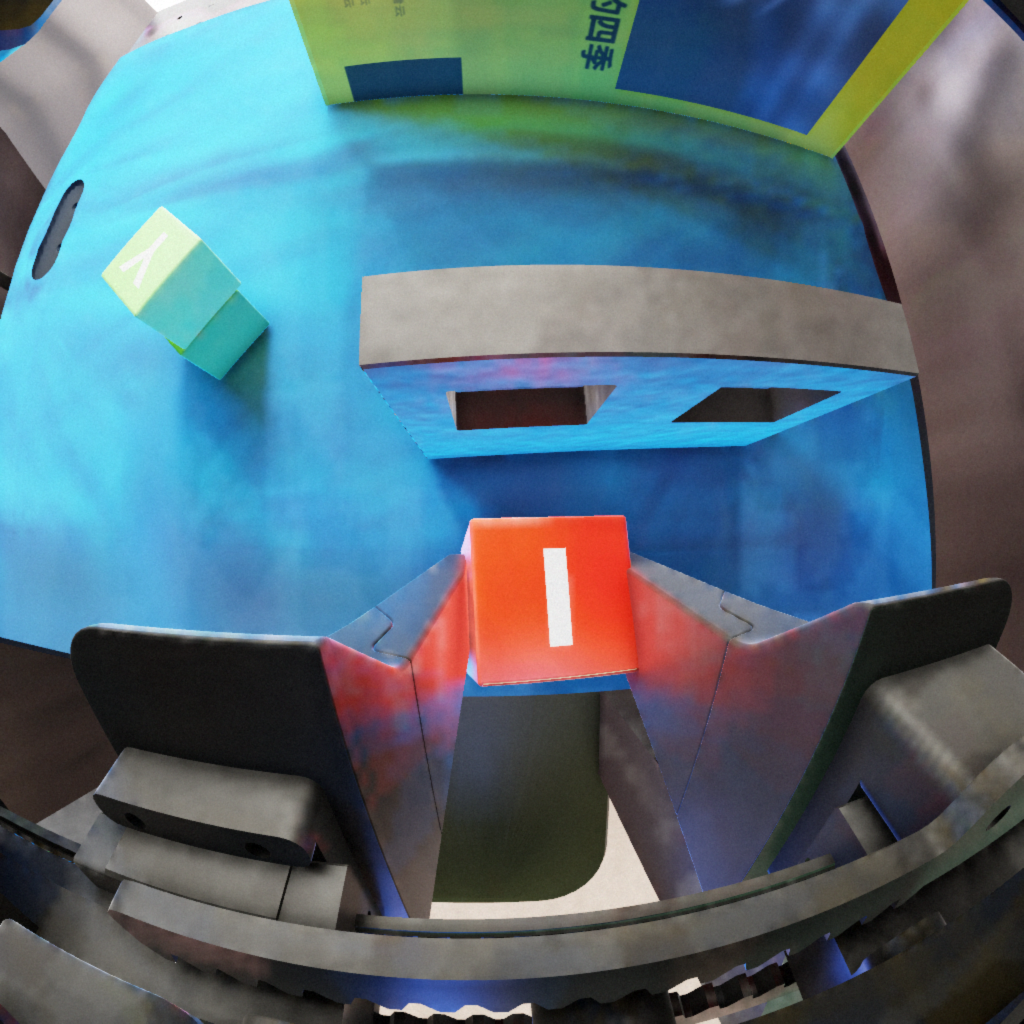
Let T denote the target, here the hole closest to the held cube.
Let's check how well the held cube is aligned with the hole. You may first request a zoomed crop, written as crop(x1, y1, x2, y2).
crop(280, 260, 740, 720)
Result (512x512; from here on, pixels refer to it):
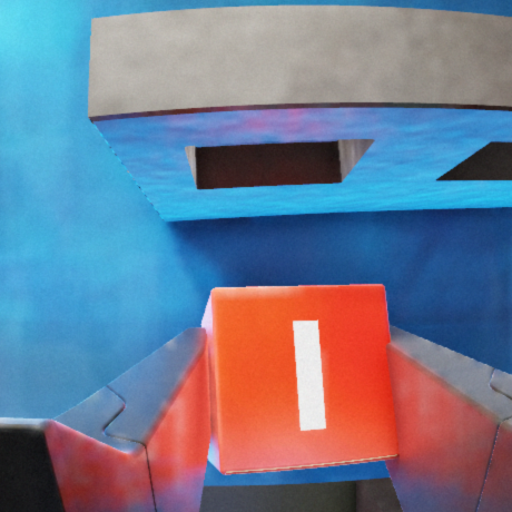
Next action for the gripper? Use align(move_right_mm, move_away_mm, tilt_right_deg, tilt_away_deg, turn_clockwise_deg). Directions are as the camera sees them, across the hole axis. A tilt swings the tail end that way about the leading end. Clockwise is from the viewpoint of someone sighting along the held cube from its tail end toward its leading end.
align(0.0, 5.6, 0, 11, -7)
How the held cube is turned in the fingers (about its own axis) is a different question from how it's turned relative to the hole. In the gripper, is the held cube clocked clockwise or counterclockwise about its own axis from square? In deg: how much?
7° clockwise
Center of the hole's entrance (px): [274, 166]
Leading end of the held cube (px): [283, 303]
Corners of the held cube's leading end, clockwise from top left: [211, 286], [386, 282], [336, 316], [200, 320]
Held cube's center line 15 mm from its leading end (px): [289, 382]
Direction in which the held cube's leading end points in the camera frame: [-0.06, -0.97, 0.25]
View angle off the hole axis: 75°
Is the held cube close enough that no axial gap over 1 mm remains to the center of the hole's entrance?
No
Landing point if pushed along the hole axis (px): [274, 159]
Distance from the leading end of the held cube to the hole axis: 5.6 mm
